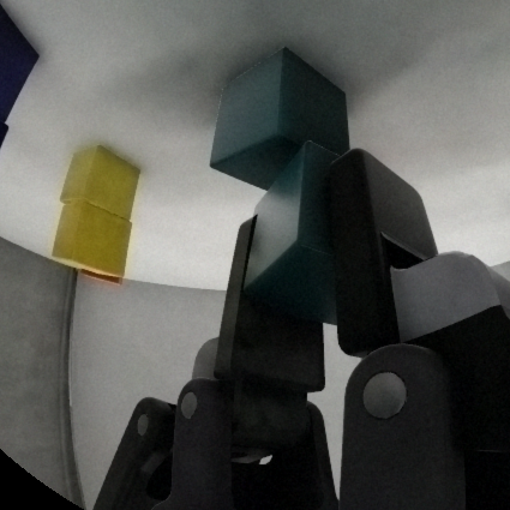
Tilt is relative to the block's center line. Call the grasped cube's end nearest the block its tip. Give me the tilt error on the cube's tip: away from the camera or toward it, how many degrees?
Away from the camera, 23°

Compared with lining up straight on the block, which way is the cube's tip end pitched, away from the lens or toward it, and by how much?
Away from the lens, 23°

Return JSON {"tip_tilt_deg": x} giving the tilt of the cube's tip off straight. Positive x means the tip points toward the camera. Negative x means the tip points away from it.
{"tip_tilt_deg": -23}

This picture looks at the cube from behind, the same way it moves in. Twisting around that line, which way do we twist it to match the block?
Clockwise.

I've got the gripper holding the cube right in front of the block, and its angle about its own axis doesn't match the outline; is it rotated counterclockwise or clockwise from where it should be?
It's rotated 18° counterclockwise from where it should be.

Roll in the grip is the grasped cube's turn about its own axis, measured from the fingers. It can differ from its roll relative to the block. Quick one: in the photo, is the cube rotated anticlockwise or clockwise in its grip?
It's rotated anticlockwise in its grip.

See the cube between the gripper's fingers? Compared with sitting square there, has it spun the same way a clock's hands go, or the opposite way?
It has spun the opposite way to a clock's hands, by 15°.

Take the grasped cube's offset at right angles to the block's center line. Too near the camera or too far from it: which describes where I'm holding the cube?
Too near the camera.

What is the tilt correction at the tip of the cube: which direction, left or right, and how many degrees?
Left, 3°

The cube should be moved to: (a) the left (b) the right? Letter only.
a
